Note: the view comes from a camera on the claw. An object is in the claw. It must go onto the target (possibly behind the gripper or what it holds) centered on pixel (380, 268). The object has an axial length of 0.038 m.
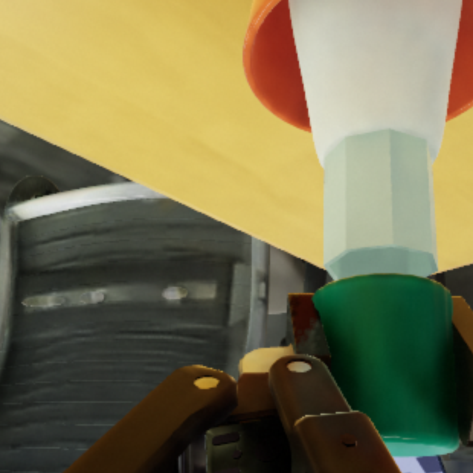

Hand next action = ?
It's lined up and straight, so push it straight on.
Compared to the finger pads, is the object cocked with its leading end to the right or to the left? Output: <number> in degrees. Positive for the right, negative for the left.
2
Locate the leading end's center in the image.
x=379, y=296
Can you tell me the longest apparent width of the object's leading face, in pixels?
140 px
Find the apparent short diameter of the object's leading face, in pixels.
46 px
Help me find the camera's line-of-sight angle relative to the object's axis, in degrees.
70 deg
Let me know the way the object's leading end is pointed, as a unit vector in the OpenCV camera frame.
[0.05, -0.94, 0.34]
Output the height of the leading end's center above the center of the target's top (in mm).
7.3 mm
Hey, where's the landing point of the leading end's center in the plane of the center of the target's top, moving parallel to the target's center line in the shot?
x=379, y=269
